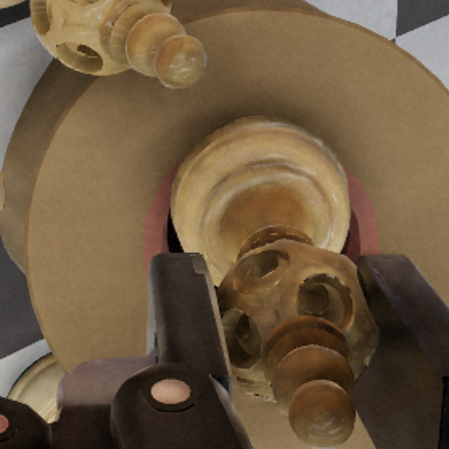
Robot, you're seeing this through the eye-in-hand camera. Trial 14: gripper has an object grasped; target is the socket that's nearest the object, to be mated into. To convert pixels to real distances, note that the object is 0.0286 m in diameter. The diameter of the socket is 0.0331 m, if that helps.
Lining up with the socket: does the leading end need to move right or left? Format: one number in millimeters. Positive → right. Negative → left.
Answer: 0.5

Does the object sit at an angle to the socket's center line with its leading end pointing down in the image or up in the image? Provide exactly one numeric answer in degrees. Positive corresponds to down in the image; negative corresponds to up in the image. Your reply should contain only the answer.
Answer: -14

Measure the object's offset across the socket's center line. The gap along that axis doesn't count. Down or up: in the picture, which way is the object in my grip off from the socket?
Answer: up

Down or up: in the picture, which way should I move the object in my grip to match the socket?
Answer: down

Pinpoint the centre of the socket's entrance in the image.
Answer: (260, 248)

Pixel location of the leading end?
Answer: (259, 199)

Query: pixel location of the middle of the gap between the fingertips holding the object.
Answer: (277, 315)

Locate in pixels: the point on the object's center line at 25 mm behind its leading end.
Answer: (279, 263)

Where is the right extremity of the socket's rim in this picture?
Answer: (362, 249)

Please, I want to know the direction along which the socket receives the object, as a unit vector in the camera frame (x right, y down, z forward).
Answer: [0.09, -0.11, 0.99]

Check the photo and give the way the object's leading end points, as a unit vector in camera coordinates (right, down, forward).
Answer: [-0.01, -0.35, 0.94]

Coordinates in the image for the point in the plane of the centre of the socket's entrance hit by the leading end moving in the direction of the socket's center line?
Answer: (258, 195)
